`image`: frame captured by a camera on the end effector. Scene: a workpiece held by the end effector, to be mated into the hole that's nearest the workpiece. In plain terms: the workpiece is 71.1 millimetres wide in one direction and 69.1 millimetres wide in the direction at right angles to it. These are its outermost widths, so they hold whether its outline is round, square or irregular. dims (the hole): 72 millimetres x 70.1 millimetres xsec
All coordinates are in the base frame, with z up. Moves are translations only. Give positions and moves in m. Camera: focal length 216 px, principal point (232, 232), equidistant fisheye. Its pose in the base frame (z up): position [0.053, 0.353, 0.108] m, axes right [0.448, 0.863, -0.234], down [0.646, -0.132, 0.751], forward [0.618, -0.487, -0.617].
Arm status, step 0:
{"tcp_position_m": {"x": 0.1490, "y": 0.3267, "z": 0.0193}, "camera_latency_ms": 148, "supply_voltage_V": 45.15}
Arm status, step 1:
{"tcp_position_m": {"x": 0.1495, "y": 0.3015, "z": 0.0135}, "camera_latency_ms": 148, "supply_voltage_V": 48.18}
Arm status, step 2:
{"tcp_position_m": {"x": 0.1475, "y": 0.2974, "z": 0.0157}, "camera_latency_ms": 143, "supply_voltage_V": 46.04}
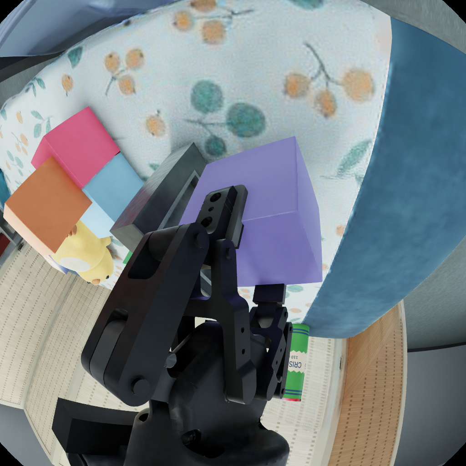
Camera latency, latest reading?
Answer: 143 ms
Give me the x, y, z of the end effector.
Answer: {"x": 0.1475, "y": 0.2974, "z": 0.0157}
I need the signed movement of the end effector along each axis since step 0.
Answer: {"x": -0.0015, "y": -0.0293, "z": -0.0036}
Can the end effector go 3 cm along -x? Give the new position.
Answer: {"x": 0.1175, "y": 0.2974, "z": 0.0157}
